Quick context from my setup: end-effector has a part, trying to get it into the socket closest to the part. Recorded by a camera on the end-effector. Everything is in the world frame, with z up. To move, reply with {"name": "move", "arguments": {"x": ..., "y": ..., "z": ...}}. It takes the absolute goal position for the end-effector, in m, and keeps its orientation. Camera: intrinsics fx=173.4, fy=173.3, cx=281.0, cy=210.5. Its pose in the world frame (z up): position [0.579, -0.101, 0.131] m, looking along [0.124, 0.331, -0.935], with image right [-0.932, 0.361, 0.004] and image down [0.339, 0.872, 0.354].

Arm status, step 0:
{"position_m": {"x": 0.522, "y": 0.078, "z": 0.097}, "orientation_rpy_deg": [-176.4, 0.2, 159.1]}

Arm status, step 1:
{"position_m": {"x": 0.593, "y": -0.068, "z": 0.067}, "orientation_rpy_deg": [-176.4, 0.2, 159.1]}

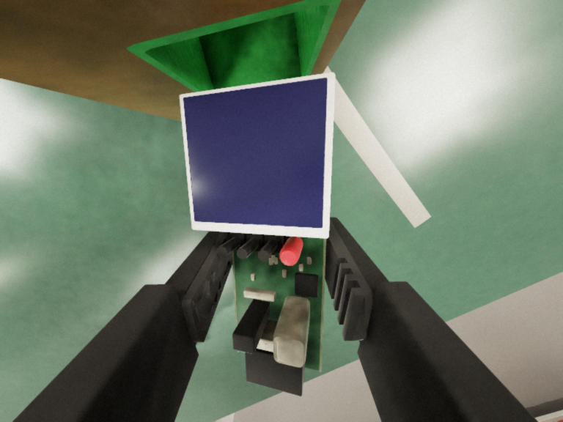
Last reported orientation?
[-176.4, 0.2, 159.1]
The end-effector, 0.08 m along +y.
{"name": "move", "arguments": {"x": 0.593, "y": 0.012, "z": 0.067}}
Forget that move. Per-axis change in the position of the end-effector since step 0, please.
{"x": 0.071, "y": -0.146, "z": -0.030}
